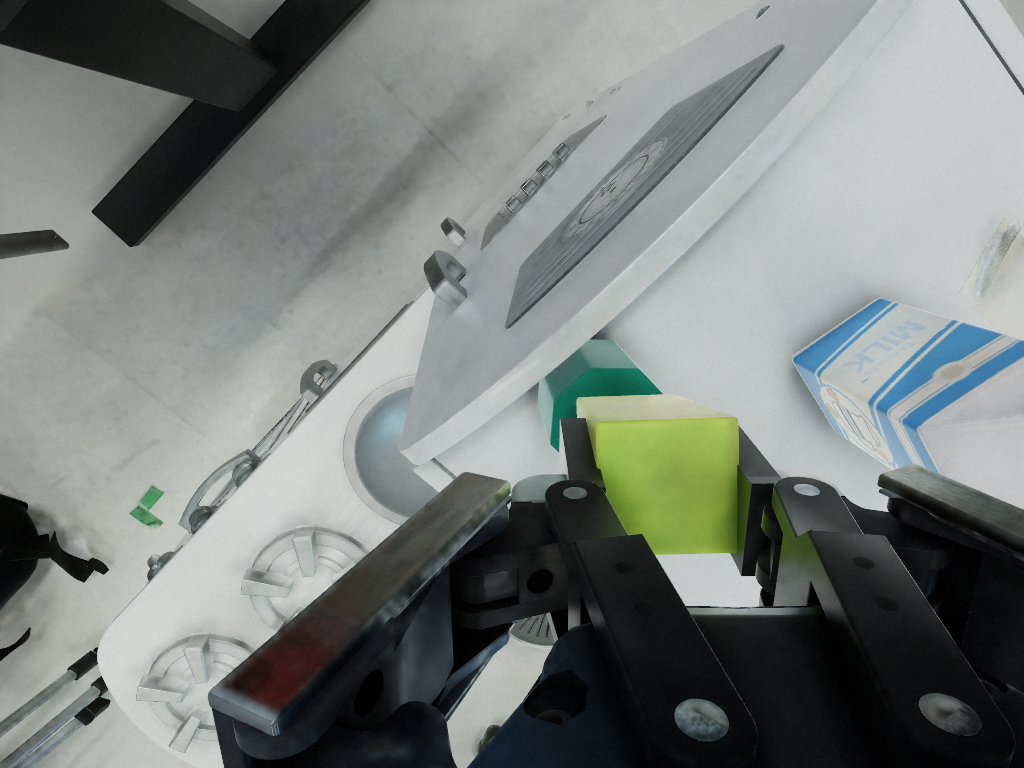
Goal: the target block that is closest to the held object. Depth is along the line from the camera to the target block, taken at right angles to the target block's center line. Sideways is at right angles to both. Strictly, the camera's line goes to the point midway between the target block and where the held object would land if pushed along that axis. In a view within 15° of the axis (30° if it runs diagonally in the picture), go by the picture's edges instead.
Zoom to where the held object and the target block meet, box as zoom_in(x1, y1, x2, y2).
zoom_in(400, 300, 760, 660)
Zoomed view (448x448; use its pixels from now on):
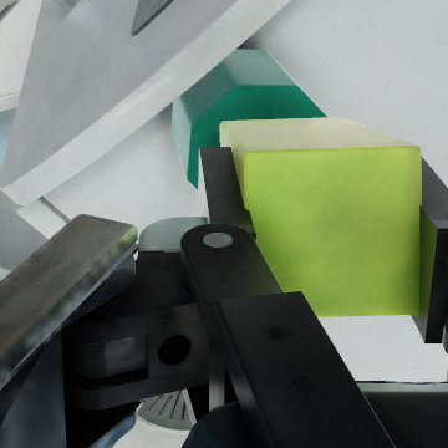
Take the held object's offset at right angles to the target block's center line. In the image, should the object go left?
Yes
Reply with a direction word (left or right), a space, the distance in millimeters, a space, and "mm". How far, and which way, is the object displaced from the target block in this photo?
right 1.4 mm
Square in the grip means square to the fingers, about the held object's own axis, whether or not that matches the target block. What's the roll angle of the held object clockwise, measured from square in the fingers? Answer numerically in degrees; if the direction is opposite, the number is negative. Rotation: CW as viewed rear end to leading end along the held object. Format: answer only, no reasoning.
-1
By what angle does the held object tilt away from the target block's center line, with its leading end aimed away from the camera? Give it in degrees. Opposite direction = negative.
14
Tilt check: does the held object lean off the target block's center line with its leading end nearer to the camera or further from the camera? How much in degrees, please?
14 degrees further
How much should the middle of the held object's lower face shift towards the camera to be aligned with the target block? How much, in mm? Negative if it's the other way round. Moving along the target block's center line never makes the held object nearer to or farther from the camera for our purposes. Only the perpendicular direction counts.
0.9
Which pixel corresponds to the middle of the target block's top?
(262, 155)
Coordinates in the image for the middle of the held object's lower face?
(283, 178)
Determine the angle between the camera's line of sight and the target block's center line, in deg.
24
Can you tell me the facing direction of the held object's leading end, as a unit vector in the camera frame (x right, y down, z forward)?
[0.03, -0.07, 1.00]
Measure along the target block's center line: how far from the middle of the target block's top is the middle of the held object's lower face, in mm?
15.9 mm
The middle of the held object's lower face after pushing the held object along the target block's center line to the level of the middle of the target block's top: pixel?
(268, 155)
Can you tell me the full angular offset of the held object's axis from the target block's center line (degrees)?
15
